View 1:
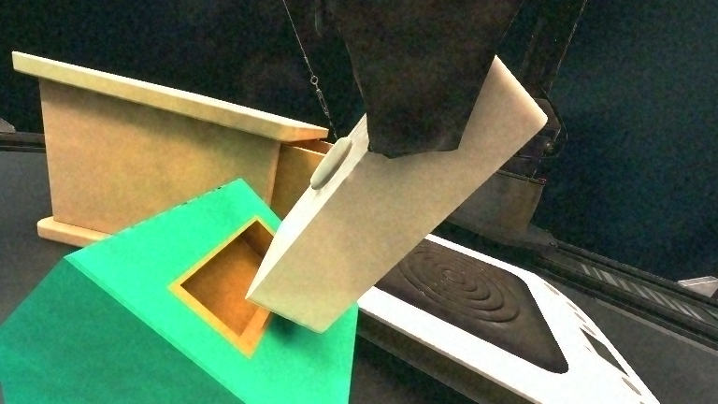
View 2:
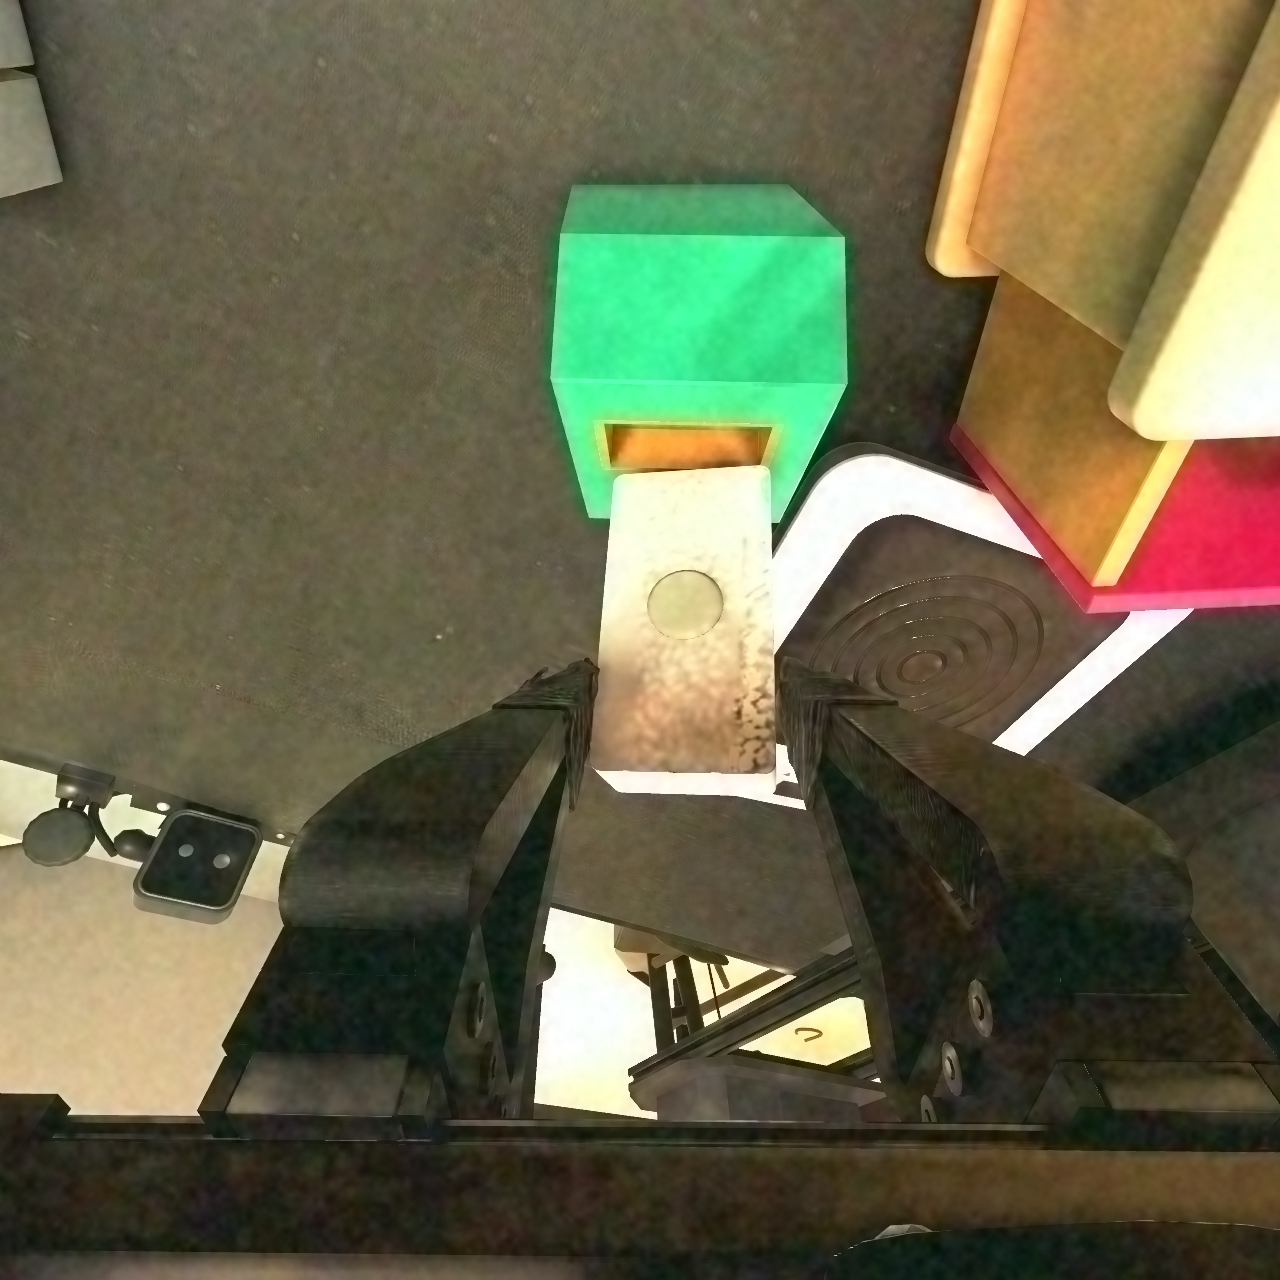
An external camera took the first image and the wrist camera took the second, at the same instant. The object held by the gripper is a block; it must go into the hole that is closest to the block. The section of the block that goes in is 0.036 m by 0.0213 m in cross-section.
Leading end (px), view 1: (295, 271)
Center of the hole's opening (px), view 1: (254, 270)
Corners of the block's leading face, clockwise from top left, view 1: (280, 224), (327, 252), (317, 337), (242, 302)
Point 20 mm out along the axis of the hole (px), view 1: (301, 235)
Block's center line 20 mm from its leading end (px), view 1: (333, 228)
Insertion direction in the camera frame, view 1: [-0.78, 0.57, 0.26]
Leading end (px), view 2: (695, 496)
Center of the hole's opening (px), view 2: (686, 448)
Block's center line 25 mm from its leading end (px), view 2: (692, 587)
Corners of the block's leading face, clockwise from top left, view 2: (615, 473), (769, 464), (769, 517), (632, 523)
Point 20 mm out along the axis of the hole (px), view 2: (683, 530)
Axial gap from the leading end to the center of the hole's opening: 8.1 mm
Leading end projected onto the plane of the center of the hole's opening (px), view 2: (696, 464)
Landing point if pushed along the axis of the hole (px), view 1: (277, 283)
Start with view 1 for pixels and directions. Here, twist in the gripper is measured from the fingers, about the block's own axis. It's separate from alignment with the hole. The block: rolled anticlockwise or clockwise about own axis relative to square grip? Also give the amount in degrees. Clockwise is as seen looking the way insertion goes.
10 degrees anticlockwise
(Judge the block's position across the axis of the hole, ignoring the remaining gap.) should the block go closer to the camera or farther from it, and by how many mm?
closer to the camera, 5.0 mm
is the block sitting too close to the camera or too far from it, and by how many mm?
too far from the camera, 5.0 mm
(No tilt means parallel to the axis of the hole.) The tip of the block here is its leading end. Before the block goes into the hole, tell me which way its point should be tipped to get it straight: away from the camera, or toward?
Toward
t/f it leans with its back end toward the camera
true
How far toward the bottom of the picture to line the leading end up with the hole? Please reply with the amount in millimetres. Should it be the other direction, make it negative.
-7.6
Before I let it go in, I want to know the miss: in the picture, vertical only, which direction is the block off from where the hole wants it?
Down
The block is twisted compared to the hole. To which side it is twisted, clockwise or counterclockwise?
Counterclockwise
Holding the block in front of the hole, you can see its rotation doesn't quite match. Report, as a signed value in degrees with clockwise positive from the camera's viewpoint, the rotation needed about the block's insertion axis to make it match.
+9 degrees
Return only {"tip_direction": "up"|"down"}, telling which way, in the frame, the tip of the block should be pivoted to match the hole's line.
{"tip_direction": "up"}
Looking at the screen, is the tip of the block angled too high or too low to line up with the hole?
Too low
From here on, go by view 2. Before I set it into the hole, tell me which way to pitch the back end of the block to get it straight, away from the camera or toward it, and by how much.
Away from the camera by 12°
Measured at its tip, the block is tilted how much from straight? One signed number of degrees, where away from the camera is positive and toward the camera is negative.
+12°
